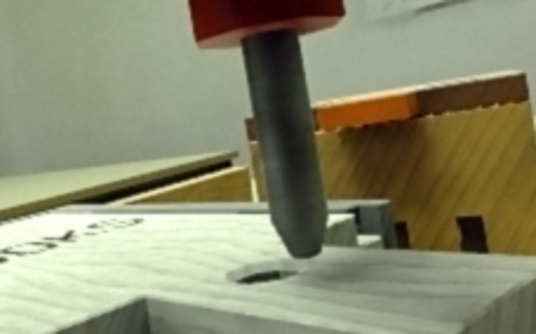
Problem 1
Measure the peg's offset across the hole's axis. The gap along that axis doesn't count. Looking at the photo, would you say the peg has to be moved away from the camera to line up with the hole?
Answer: Yes
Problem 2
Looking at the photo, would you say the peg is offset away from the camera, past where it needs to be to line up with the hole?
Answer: No
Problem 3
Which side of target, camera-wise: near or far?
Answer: Near.
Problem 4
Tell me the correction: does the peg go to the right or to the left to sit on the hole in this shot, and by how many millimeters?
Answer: To the left, 4.5 millimeters
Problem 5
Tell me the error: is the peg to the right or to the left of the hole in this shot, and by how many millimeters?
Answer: To the right, 4.5 millimeters
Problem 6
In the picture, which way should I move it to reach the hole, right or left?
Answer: left
